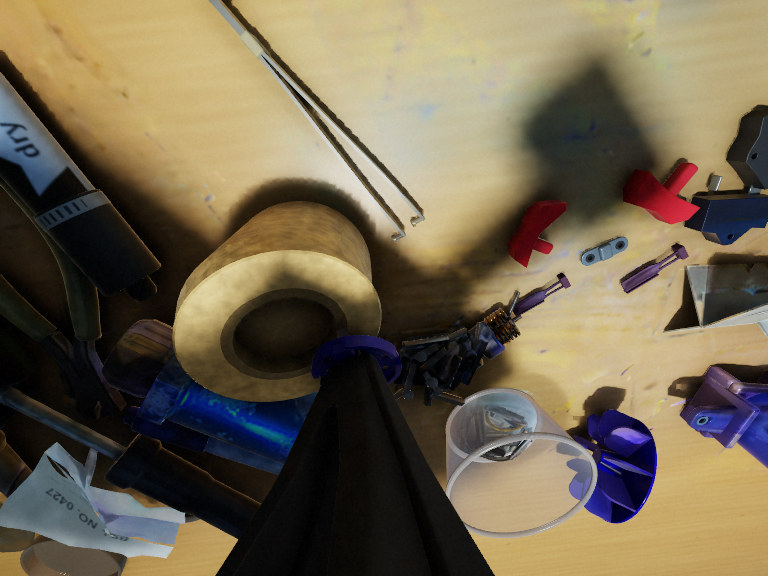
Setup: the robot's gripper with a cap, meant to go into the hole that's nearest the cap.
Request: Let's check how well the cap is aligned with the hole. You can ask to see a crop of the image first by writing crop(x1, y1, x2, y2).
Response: crop(120, 100, 510, 490)
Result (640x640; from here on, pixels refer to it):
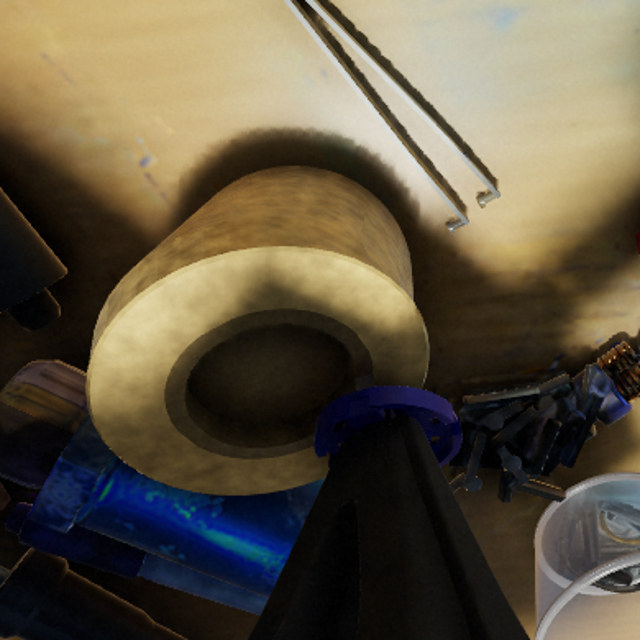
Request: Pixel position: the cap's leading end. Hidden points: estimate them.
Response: [387, 406]
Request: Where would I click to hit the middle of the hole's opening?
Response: [275, 390]
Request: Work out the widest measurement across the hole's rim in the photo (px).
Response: 174
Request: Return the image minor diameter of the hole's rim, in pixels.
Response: 120
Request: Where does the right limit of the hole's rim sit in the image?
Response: [356, 366]
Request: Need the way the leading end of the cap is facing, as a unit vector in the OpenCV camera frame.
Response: [-0.07, -0.72, 0.69]
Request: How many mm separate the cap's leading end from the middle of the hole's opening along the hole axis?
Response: 2 mm
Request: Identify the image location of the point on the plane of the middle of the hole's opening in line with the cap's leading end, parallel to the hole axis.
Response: [385, 400]
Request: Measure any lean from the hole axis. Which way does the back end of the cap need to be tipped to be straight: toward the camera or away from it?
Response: The back end needs to be tipped toward the camera.
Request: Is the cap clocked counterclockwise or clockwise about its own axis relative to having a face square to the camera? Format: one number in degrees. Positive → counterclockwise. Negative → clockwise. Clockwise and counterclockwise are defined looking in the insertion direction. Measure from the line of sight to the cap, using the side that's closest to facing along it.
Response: 22
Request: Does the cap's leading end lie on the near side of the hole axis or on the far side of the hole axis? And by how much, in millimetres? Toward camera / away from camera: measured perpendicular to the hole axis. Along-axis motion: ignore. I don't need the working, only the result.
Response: 11 mm to the far side
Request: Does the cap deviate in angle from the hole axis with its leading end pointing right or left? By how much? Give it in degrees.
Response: 15° right
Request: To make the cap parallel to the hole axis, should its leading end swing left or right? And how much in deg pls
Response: 15° left
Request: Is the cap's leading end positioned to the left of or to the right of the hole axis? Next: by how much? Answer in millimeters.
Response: 19 mm right
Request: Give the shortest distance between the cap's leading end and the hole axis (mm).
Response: 22
